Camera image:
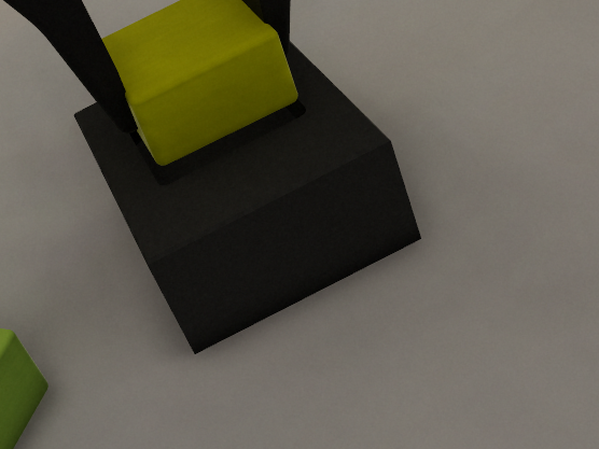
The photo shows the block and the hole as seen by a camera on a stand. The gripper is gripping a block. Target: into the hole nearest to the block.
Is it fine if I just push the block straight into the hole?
Not yet. Move the block 2.2 mm away from the viewer. Then push it straight in.
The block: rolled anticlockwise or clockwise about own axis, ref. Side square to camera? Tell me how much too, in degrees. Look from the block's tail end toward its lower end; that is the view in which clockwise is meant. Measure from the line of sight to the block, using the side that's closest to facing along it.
Anticlockwise, 8 deg
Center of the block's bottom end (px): (205, 101)
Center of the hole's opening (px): (207, 112)
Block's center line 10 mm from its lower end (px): (188, 58)
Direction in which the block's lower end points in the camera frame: [0.37, 0.76, 0.53]
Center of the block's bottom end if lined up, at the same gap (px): (200, 97)
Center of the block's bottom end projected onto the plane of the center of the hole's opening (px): (211, 117)
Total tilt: 2 deg
